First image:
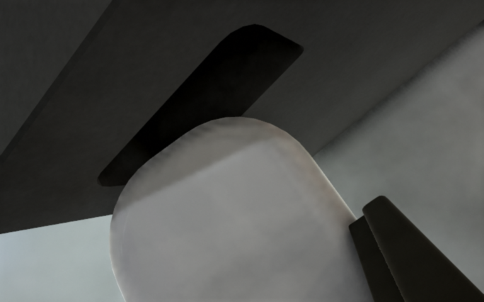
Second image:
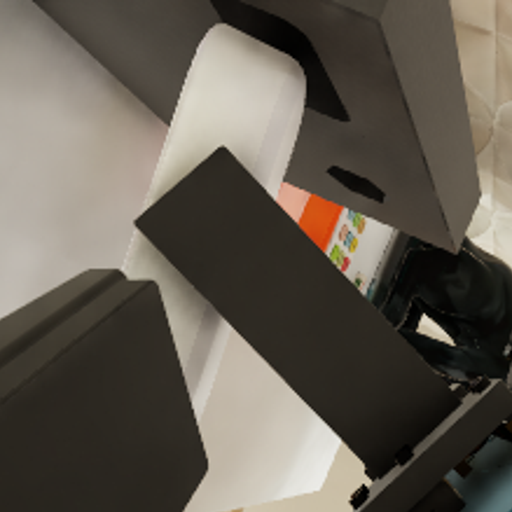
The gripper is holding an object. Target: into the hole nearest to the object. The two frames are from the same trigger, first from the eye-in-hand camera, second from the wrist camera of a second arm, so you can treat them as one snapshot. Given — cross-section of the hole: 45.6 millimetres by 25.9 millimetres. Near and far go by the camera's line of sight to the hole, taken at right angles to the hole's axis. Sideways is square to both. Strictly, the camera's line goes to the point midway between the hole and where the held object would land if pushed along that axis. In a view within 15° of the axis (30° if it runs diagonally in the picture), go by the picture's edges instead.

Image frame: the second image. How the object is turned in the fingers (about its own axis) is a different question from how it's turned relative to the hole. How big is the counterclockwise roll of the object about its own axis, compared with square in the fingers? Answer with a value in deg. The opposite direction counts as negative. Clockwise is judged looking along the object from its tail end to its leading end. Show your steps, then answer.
Across its leading end, its midline runs from (223, 35) to (305, 74)
Square in the fingers, that would run from (224, 37) to (305, 72)
So it's rolled about 8° clockwise
Answer: -8
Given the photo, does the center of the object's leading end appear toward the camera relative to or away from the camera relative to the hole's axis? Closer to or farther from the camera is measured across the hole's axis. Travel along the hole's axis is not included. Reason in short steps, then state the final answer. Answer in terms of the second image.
The second image: leading end at (265, 55), hole at (284, 63)
The first image: leading end at (183, 155), hole at (200, 118)
Let g be the gap along the axis, d the offset away from the second image's camera, and s the offset to the right in the second image
s ≈ -4.4 mm
In the second image it looks 0.6 mm out along the axis: 0.95 g + 0.32 d = 0.6
In the first image it looks -6.9 mm across the axis (right is positive): 1.0 d + 0.01 s = -6.9
Solving: g = 2.9 mm, d = -6.9 mm
Answer: toward
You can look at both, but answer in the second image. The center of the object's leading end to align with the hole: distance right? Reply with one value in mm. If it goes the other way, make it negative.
4.4
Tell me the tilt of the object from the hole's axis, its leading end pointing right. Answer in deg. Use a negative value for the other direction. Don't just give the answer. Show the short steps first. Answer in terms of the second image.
Leading end at (265, 55)
50 mm back along its center line: (196, 258)
If it were straight, that would be at (181, 251)
The difference has a component of 15.8 px right
At about 4.82 px/mm, that's 15.8 / 4.82 = 3.3 mm
Its tail end leans asin(3.3 / 50) = 4° that way, so its leading end points left
Answer: -4
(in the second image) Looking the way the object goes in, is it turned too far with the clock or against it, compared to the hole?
With it
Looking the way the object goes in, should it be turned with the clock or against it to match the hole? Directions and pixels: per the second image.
Against it
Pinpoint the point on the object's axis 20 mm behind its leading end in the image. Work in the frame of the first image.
(232, 238)
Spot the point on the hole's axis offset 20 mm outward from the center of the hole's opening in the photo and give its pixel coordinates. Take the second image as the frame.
(252, 138)
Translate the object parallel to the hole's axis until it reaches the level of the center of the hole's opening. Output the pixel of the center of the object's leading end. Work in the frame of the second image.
(270, 43)
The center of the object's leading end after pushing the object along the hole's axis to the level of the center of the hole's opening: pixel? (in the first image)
(176, 143)
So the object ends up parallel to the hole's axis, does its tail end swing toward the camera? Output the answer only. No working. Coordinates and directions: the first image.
no
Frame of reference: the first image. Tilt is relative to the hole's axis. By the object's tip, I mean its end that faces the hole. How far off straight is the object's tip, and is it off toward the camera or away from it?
4°, away from the camera
